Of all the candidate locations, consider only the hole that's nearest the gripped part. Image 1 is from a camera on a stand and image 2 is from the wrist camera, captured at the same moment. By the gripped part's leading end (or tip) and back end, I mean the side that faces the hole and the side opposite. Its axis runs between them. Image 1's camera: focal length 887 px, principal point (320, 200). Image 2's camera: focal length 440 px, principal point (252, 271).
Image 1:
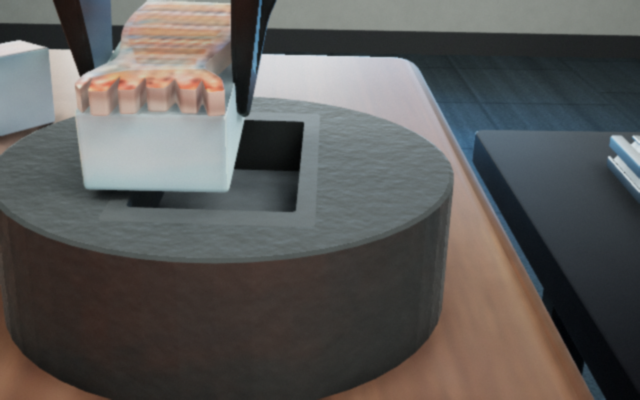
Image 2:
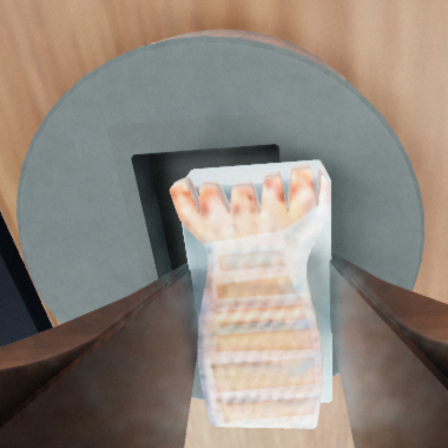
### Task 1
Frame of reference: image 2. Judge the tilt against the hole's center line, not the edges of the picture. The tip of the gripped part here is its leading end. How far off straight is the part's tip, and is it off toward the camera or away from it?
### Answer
6°, away from the camera
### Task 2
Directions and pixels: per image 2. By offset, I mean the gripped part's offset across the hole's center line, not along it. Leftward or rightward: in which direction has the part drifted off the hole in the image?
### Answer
Rightward
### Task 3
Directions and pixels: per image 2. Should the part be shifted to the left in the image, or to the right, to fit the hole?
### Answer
It should be shifted to the left.
